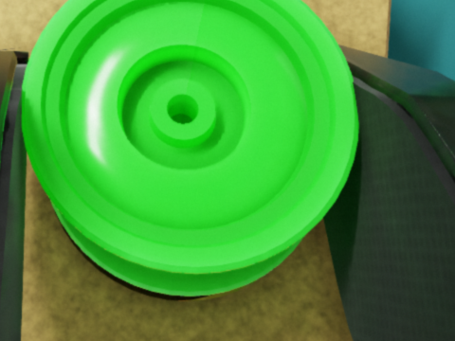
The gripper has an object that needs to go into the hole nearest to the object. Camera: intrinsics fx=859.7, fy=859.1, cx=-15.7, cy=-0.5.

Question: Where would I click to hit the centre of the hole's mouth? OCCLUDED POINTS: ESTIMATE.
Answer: (176, 162)

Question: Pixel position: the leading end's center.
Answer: (178, 152)

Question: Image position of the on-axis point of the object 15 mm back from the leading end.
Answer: (181, 117)

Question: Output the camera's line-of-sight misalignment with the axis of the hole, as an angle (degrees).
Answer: 10

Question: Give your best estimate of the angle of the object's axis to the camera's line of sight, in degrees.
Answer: 15

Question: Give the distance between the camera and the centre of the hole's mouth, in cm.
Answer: 11.8 cm

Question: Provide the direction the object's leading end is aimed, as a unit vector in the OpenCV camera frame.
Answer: [0.18, 0.42, 0.89]

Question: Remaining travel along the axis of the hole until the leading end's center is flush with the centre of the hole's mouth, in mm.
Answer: Can't tell exactly when looking along the axis: about 0 to 13 mm. A look from the side would help.

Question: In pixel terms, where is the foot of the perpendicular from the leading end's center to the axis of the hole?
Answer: (182, 153)

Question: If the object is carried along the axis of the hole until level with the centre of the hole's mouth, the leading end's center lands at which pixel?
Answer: (172, 161)

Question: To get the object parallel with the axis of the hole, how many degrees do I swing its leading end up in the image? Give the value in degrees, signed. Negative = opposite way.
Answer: 6

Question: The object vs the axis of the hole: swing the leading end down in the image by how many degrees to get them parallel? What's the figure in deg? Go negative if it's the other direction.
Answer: -6

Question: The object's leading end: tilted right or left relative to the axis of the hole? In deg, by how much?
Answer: 4 deg right

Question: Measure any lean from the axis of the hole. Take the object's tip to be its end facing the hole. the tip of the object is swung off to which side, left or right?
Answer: right

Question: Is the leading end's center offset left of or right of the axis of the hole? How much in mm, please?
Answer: 0.5 mm left

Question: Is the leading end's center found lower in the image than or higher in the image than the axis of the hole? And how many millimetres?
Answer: 0.1 mm higher

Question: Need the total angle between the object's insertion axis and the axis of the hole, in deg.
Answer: 7
